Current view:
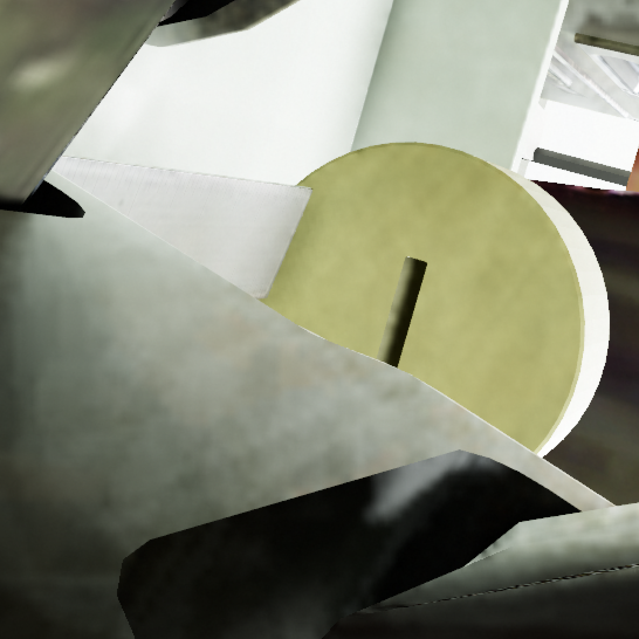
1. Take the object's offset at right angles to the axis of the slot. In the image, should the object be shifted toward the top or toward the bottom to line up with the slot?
Toward the bottom
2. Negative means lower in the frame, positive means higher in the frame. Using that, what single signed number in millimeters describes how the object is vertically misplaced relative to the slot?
+17.5 mm
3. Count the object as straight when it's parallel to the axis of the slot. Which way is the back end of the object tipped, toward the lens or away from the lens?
Toward the lens
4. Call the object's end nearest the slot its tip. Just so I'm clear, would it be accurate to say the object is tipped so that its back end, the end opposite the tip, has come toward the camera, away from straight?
Yes
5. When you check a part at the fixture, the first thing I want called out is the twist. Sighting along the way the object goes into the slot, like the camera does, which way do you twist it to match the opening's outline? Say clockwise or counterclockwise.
counterclockwise
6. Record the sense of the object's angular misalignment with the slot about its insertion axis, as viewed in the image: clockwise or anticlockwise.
clockwise
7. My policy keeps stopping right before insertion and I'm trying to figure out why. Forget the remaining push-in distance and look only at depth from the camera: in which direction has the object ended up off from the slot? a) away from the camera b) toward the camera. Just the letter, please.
a
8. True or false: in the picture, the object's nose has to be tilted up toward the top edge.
False
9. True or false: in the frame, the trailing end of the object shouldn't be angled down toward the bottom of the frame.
True
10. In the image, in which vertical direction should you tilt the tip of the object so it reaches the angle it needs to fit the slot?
Down
